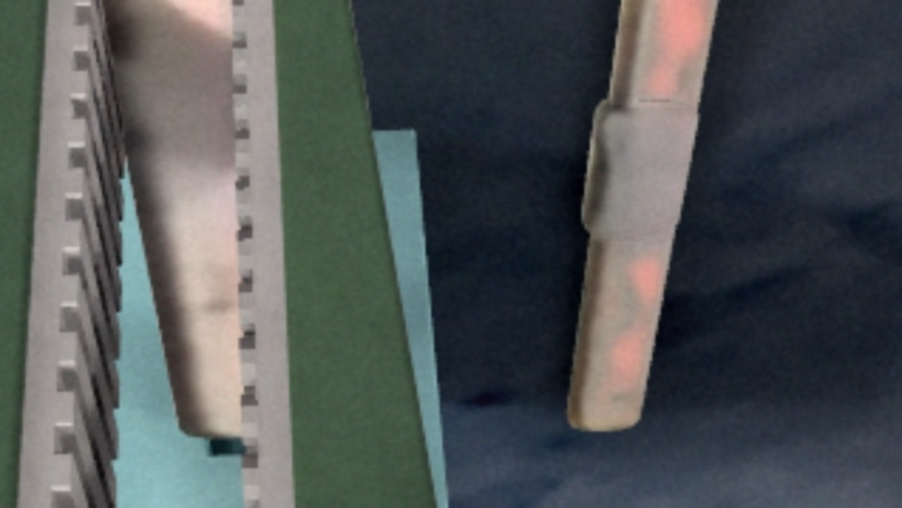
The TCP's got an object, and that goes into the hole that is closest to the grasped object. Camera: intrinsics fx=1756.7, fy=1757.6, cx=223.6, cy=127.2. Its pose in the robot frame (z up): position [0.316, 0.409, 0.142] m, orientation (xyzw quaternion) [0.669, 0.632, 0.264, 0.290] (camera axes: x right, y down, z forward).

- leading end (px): [231, 433]
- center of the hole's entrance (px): [261, 443]
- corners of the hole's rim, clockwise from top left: [204, 434], [318, 431], [318, 453], [204, 456]
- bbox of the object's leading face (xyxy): [188, 423, 275, 443]
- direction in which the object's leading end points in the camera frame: [0.07, 0.59, 0.80]
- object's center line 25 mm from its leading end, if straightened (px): [217, 292]
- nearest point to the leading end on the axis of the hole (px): [260, 434]
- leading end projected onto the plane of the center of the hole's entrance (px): [232, 442]
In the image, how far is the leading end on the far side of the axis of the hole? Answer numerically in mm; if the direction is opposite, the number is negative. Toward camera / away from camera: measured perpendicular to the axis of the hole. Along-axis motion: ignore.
1
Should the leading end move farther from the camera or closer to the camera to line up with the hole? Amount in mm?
1 mm closer
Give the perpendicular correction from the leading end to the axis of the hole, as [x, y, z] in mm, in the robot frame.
[0.0, 3.2, 0.2]
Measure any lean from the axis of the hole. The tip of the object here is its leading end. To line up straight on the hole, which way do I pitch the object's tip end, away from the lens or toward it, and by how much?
Toward the lens, 7.6°
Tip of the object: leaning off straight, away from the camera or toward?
Away
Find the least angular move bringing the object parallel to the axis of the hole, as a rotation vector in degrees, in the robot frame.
[0, -8, 0]
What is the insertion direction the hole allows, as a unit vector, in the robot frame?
[1.00, 0.00, 0.00]
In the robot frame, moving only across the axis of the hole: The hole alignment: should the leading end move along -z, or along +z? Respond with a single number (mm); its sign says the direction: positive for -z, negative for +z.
0
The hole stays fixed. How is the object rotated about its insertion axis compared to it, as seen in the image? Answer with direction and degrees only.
counterclockwise 3.2 degrees
